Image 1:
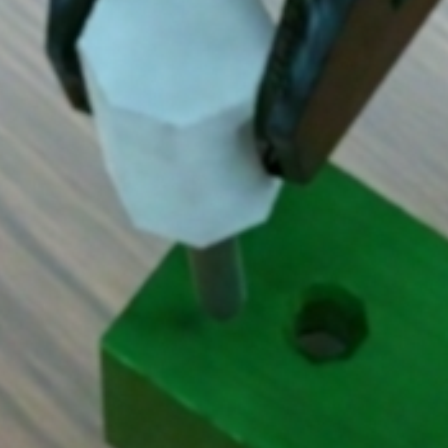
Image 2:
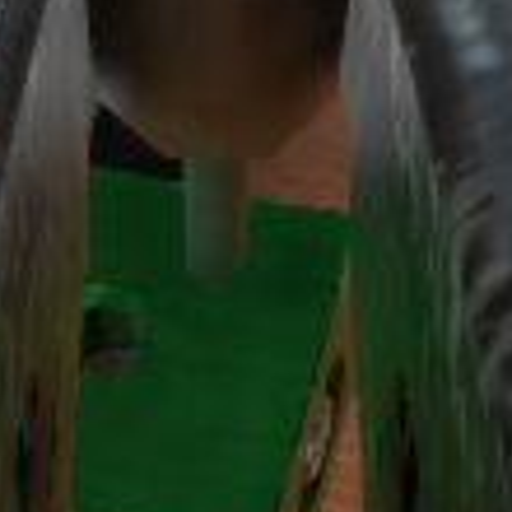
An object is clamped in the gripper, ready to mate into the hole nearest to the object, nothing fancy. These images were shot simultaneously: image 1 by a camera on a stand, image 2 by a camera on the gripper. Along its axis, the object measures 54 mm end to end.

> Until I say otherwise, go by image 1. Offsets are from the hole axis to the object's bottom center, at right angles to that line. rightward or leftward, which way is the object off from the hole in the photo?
leftward
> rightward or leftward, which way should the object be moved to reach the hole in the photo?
rightward
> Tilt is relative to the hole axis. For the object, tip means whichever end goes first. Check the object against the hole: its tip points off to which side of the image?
Right
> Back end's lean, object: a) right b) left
b
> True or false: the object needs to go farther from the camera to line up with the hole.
True
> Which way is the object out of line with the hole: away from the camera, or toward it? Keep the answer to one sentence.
It is out of line toward the camera.
